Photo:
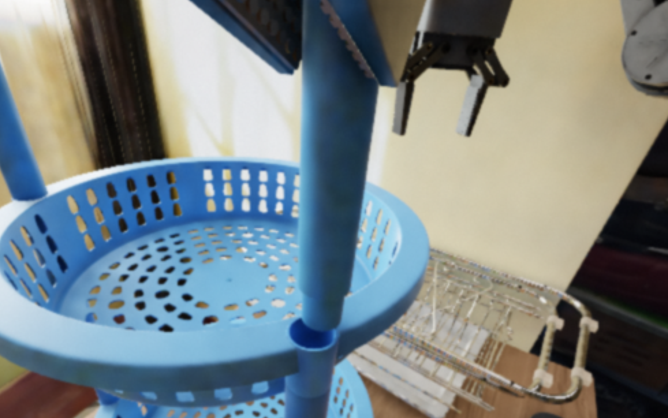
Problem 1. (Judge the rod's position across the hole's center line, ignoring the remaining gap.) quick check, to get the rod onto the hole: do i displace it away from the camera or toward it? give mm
toward the camera, 4.7 mm
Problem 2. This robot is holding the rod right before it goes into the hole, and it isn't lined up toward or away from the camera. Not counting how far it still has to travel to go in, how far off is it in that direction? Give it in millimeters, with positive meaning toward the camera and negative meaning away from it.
-4.7 mm
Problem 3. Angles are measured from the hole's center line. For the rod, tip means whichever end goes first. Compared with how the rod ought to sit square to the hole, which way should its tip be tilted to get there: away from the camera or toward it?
Toward it
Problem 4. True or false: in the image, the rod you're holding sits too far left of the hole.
False
